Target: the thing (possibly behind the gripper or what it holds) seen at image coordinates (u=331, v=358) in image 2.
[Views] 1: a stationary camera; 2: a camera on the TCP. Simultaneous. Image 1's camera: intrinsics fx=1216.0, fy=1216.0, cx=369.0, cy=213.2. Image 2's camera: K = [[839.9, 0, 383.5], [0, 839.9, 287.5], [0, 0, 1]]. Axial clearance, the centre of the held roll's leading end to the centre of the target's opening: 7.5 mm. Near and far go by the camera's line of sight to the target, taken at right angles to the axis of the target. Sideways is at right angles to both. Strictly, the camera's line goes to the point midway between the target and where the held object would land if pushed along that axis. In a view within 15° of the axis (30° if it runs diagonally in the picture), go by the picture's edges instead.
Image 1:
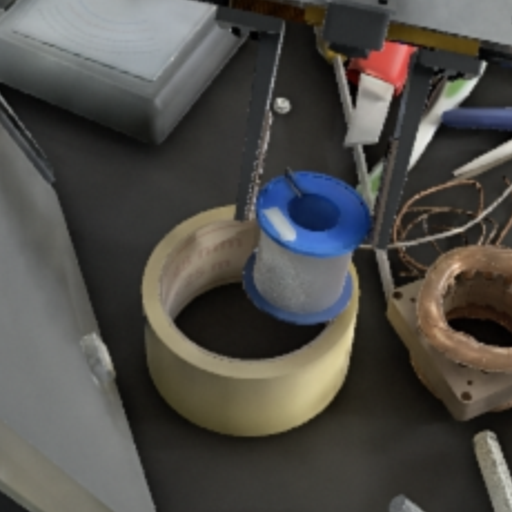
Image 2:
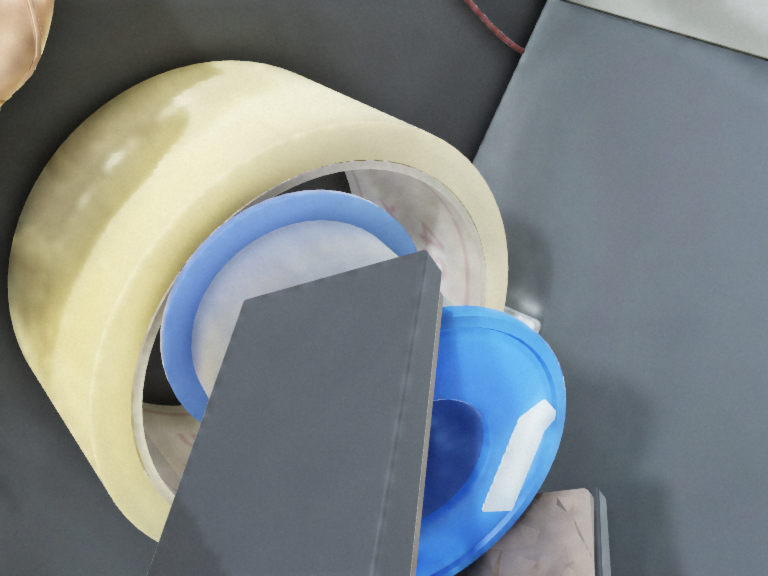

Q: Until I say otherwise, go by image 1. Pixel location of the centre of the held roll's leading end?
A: x=297, y=282
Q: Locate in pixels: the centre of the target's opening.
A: x=251, y=286
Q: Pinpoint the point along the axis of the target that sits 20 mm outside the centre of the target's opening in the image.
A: x=253, y=258
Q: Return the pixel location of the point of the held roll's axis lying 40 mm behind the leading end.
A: x=312, y=218
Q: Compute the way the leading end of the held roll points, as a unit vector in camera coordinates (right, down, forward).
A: [-0.20, 0.71, 0.67]
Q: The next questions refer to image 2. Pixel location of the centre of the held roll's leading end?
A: x=298, y=319
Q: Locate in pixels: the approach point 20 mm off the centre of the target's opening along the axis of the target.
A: x=389, y=409
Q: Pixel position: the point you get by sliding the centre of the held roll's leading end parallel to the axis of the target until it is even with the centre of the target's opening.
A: x=277, y=302
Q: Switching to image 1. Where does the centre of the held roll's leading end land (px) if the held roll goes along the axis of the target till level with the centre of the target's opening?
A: x=296, y=292
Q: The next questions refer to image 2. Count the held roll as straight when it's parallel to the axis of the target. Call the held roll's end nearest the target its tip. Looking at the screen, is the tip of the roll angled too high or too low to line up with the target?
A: Too high
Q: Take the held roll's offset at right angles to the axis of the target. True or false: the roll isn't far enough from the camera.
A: True
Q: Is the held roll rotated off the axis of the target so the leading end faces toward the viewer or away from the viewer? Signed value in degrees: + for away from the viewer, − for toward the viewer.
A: 5.2
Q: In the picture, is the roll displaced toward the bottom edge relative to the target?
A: No
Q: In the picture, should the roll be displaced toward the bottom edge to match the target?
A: Yes
